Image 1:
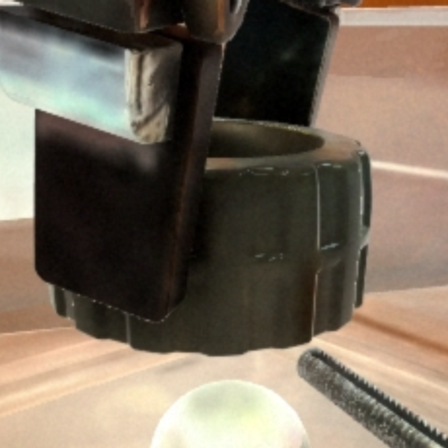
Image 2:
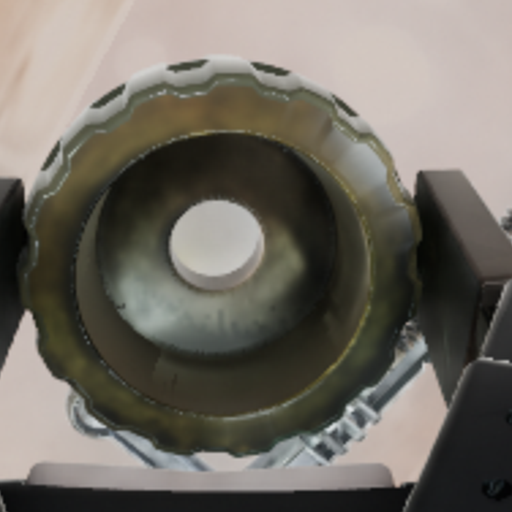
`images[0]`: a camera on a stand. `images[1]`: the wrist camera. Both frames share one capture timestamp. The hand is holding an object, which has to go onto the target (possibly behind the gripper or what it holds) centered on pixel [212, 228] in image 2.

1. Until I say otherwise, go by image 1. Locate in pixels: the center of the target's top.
(233, 392)
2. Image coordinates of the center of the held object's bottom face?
(210, 291)
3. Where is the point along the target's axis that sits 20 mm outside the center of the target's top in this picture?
(235, 306)
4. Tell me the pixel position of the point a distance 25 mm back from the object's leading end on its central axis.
(209, 162)
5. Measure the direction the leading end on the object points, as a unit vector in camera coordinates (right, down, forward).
[-0.04, 0.88, 0.47]
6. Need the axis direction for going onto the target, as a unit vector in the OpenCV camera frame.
[-0.06, 0.88, 0.47]
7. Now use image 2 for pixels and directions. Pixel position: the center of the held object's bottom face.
(213, 232)
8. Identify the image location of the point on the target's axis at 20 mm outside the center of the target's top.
(218, 255)
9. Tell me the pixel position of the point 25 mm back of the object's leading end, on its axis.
(222, 271)
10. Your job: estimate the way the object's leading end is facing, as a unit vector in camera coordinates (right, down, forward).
[0.02, -0.04, 1.00]
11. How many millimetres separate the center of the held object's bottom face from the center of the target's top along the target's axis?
22.8 mm
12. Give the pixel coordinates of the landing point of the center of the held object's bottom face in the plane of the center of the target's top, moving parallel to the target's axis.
(207, 203)
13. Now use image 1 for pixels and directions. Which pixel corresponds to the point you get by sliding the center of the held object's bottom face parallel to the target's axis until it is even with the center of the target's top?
(210, 389)
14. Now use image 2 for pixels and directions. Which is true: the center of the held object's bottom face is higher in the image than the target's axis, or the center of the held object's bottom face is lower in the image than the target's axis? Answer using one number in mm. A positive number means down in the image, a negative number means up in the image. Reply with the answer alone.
-4.9
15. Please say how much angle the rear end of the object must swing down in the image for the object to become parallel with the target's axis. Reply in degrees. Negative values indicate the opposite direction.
1
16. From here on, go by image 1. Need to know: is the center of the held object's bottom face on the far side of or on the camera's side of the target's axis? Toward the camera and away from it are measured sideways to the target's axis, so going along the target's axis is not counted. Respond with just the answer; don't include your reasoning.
far side
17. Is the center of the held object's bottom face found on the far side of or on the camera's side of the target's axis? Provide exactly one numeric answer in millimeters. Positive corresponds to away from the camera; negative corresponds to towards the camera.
0.9
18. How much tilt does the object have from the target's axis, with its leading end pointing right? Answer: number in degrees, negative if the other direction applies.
1
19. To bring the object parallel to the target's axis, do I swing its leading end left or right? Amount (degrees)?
left, 1 degree
